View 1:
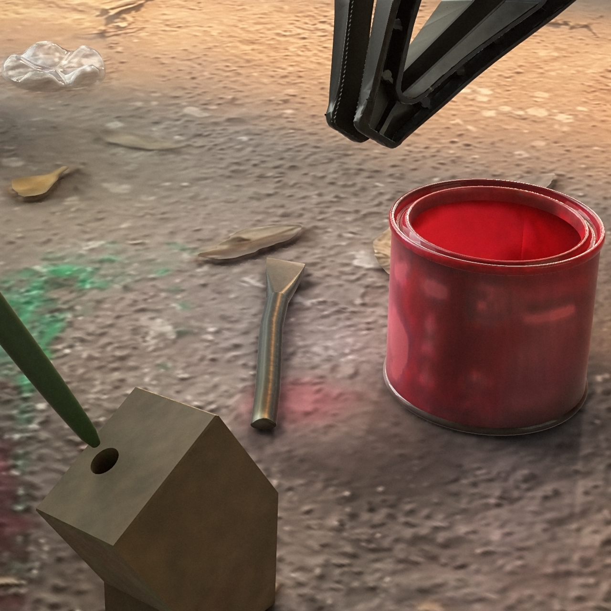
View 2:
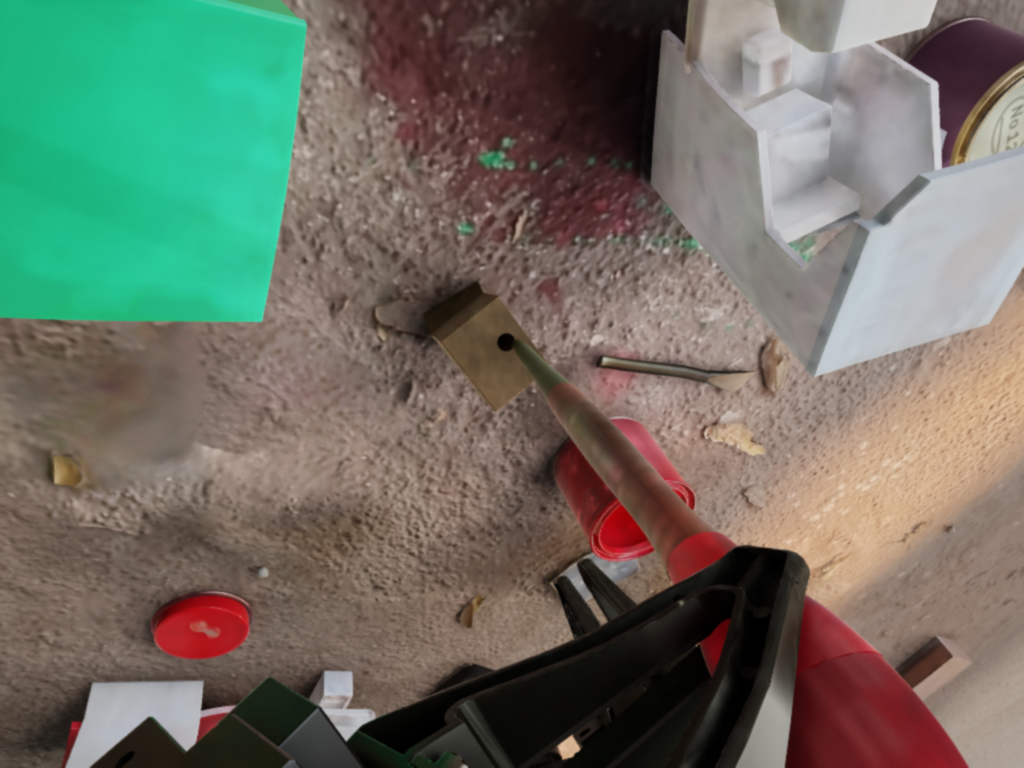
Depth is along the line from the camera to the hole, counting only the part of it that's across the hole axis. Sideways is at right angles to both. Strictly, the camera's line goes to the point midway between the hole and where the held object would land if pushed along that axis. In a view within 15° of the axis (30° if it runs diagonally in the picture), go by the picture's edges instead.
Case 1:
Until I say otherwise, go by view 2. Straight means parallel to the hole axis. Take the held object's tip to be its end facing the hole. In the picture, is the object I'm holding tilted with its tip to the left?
No

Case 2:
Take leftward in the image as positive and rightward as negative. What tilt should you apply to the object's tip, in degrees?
4°

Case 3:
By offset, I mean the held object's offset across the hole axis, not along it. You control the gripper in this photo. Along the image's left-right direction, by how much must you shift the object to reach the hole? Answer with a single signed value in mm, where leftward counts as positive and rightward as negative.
+4.4 mm

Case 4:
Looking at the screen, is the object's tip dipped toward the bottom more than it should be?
No
